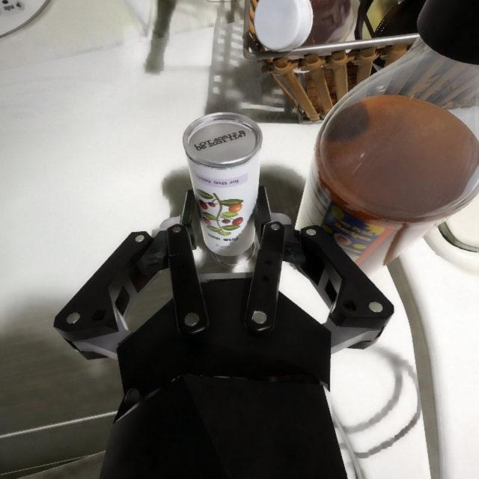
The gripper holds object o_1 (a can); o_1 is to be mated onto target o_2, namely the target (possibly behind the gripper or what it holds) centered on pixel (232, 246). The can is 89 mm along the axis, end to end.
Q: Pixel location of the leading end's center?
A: [229, 233]
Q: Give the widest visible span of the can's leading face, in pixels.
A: 51
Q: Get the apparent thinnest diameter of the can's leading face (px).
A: 42
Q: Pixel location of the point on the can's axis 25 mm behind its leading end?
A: [227, 214]
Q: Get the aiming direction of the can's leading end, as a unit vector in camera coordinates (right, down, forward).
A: [0.01, 0.54, 0.84]
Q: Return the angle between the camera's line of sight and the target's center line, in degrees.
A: 22
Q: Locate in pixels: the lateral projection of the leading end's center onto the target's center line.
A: [229, 233]
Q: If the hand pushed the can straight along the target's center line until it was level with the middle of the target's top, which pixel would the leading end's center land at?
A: [232, 246]
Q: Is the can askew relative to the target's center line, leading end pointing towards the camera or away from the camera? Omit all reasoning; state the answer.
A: Towards
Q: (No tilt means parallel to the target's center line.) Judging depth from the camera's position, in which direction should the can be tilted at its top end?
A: Toward the camera's position
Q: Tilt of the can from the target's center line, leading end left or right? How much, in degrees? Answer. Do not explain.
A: 6 degrees left
